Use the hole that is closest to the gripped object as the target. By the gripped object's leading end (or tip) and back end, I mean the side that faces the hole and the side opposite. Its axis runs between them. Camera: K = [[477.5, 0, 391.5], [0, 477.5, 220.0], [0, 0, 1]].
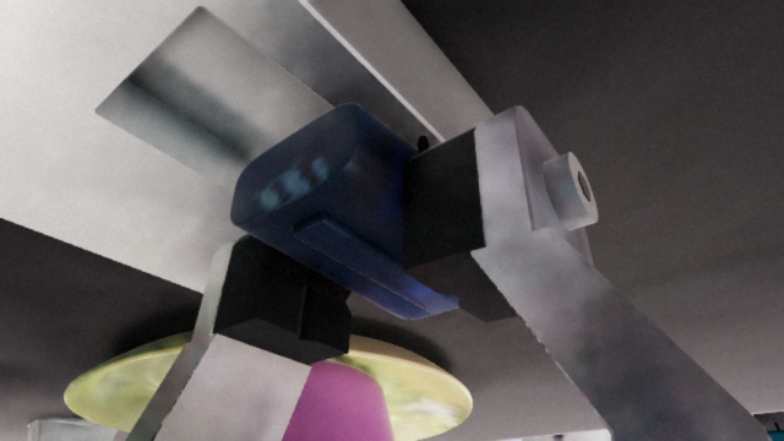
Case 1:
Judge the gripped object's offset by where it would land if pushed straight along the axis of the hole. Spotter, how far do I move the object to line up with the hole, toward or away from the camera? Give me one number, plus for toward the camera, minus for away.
+5.0 mm
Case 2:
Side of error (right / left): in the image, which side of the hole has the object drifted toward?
Right
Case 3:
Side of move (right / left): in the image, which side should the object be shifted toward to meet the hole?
Left
